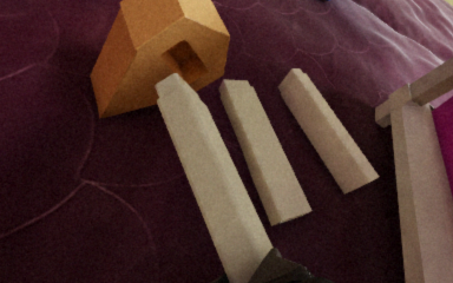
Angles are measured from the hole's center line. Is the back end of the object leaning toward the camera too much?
No
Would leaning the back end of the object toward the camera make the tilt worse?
No
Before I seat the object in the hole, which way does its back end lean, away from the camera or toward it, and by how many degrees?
Away from the camera, by 4.5 degrees.
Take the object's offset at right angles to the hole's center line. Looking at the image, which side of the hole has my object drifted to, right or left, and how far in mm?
Left, 12 mm
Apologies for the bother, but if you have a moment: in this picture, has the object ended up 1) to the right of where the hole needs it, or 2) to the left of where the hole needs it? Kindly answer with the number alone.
2
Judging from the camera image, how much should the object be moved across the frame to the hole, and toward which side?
12 mm toward the right
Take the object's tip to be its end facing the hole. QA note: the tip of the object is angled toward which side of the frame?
Left
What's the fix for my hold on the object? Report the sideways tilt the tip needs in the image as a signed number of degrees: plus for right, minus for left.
2.2°
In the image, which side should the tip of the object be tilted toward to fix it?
Right
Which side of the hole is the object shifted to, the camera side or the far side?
The camera side, 12 mm.
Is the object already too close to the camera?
Yes
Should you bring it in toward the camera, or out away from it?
Out away from it
